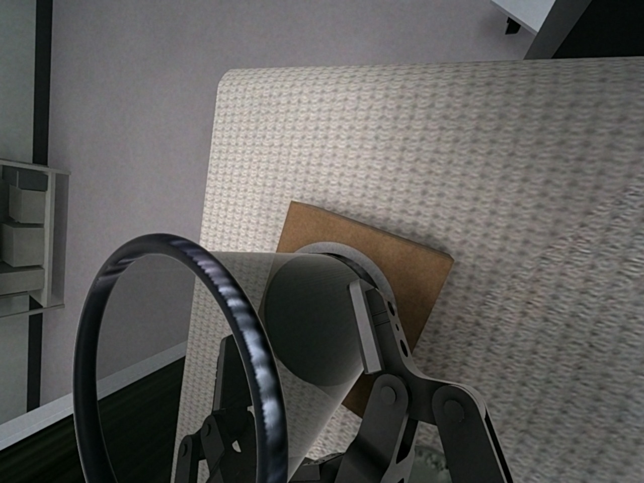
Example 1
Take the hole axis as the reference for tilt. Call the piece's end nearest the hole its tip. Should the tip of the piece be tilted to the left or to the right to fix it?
The tip should be tilted to the left.
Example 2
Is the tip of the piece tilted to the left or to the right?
The tip is tilted to the right.
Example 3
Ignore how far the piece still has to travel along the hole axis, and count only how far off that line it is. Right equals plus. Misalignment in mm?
3 mm
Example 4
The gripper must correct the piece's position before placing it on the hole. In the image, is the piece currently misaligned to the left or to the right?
To the right
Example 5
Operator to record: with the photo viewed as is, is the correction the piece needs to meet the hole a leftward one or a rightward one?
Leftward
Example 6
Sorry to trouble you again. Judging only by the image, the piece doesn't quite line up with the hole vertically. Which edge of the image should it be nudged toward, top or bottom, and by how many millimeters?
Bottom, 3 mm
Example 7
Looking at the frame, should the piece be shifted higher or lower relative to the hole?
Lower
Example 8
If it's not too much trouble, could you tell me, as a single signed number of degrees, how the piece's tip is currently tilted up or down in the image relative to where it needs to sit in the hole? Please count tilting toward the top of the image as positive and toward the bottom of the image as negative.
-5.3°
